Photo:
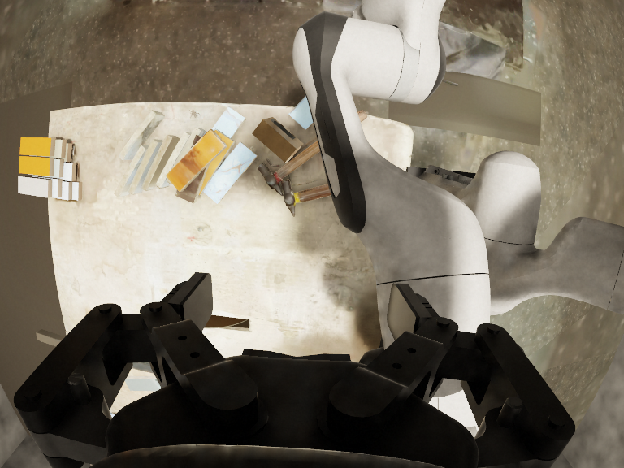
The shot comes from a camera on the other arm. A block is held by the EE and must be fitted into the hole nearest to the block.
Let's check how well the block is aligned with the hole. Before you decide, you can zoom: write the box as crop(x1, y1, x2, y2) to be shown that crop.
crop(240, 80, 340, 180)
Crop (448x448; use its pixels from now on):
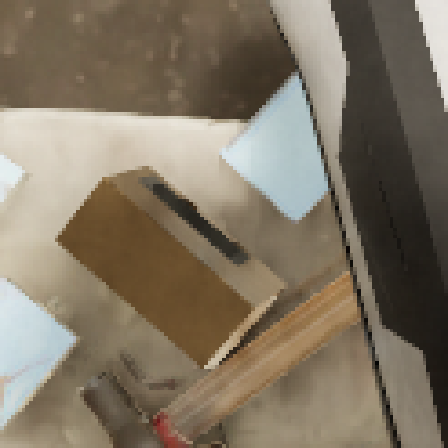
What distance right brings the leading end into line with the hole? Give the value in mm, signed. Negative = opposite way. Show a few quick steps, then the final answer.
Leading end at (261, 186), hole at (194, 219)
Gap along the axis ≈ 32.4 mm
Pushed straight in, it lands at (219, 235)
Its miss has a component of 29.1 px right
Scale that way ≈ 2.03 px/mm
Offset = 29.1 / 2.03 = 14.3 mm
Final answer: -14.3
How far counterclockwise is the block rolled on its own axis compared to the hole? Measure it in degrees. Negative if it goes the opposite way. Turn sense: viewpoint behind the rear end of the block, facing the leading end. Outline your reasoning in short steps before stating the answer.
Across its leading end, its midline runs from (223, 151) to (298, 221)
Matched to the hole, that would run from (224, 151) to (298, 222)
So it's rolled about 1° counterclockwise
Final answer: 1
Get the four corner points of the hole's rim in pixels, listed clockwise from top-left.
(145, 186), (160, 181), (242, 251), (230, 258)
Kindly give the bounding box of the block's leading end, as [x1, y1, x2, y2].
[218, 149, 302, 224]
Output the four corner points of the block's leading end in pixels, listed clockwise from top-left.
(218, 153), (229, 149), (302, 219), (294, 224)
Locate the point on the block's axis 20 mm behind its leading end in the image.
(288, 157)
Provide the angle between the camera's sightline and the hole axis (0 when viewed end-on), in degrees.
74
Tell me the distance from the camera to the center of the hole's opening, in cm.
70.9 cm
